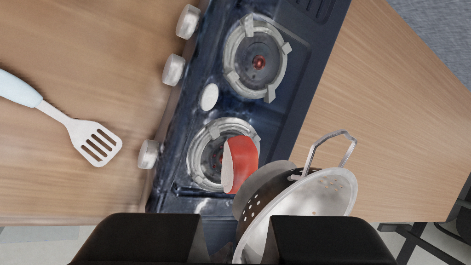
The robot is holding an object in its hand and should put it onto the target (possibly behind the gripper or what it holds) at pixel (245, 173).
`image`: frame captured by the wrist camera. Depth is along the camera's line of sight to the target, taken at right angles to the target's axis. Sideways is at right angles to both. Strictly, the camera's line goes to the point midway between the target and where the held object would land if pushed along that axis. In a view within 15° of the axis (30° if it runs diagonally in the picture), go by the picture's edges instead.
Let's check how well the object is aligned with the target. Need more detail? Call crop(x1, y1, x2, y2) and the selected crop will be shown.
crop(190, 145, 310, 265)
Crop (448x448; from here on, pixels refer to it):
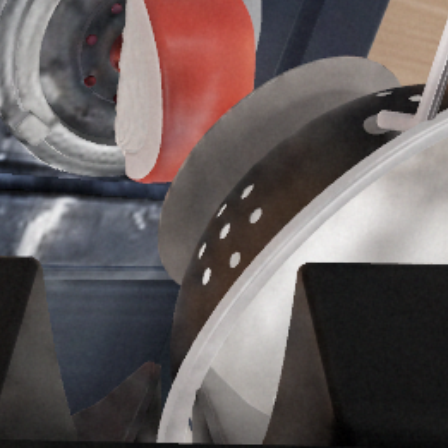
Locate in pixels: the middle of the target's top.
[205, 106]
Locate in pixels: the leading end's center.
[287, 179]
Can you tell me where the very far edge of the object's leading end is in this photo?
[347, 226]
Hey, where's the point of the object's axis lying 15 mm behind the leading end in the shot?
[332, 231]
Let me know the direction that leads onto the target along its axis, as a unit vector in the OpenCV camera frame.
[-0.46, -0.28, 0.84]
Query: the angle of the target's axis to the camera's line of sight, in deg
41°
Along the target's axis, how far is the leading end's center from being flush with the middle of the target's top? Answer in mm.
40.2 mm
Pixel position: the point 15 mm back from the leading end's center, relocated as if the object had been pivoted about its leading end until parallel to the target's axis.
[333, 219]
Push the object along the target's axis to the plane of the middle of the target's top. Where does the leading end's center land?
[191, 95]
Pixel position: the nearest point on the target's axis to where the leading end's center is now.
[302, 190]
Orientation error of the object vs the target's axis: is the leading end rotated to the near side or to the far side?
near side
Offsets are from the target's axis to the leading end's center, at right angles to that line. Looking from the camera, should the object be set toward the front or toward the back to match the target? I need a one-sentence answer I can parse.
It should be set toward the back.
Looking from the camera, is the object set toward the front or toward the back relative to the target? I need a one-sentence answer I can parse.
It is set toward the front.
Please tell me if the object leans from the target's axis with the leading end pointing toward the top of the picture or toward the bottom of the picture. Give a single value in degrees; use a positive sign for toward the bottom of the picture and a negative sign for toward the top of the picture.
-7
